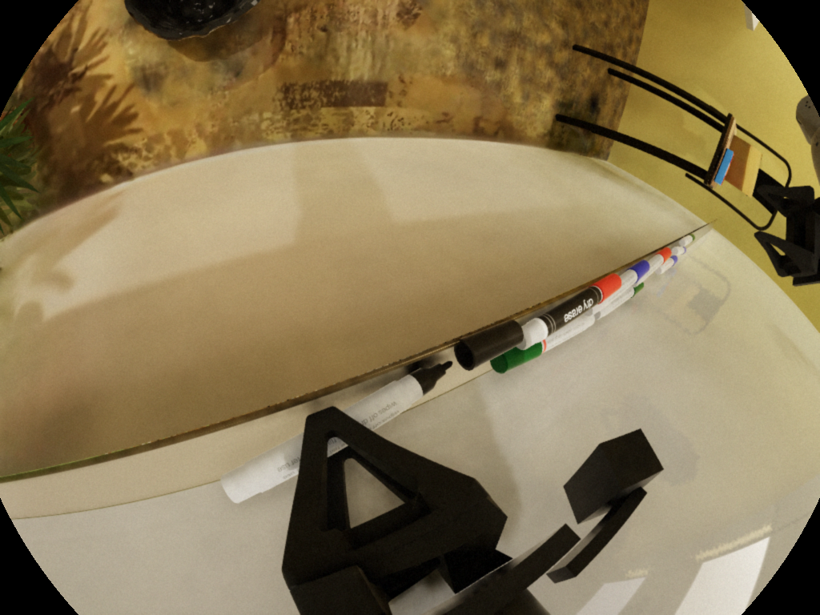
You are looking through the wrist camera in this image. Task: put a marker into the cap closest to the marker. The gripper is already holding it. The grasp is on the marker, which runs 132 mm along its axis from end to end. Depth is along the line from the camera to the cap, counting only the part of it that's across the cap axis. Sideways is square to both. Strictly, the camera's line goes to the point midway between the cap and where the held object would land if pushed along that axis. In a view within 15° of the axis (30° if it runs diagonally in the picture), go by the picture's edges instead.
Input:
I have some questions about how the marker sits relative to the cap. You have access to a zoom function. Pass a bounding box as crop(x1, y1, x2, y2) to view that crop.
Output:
crop(420, 300, 520, 400)
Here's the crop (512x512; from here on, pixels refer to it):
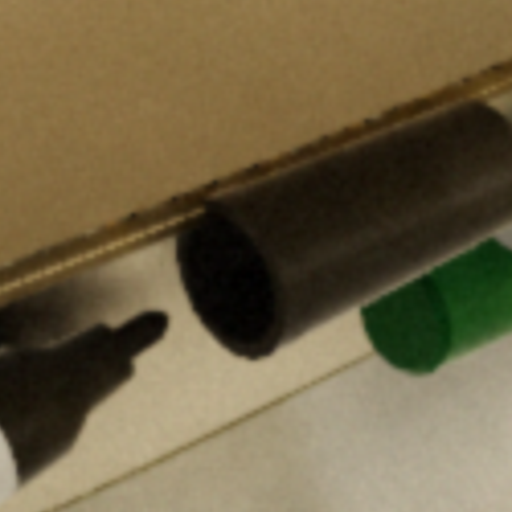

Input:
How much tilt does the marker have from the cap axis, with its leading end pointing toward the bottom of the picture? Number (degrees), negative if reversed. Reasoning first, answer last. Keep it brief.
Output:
Leading end at (164, 317)
20 mm back along its center line: (25, 407)
If it were straight, that would be at (10, 383)
The difference has a component of 27.4 px toward the bottom of the picture
At about 9.66 px/mm, that's 27.4 / 9.66 = 2.8 mm
Its rear end leans asin(2.8 / 20) = 8° that way, so its leading end points toward the top of the picture
=> -8

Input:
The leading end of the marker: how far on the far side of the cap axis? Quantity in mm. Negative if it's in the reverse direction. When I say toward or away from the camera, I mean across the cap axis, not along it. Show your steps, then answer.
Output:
Leading end at (164, 317), cap at (228, 279)
Gap along the axis ≈ 1.3 mm
Pushed straight in, it lands at (174, 313)
Its miss has a component of 63.3 px to the far side
Scale that way ≈ 4.98 px/mm
Offset = 63.3 / 4.98 = 12.7 mm
=> +12.7

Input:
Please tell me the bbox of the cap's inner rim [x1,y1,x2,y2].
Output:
[185, 214, 274, 345]

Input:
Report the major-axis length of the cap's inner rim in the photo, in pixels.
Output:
139 px

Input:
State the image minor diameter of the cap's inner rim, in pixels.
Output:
76 px

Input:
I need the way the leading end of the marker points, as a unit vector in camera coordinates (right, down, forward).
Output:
[0.78, -0.37, 0.50]
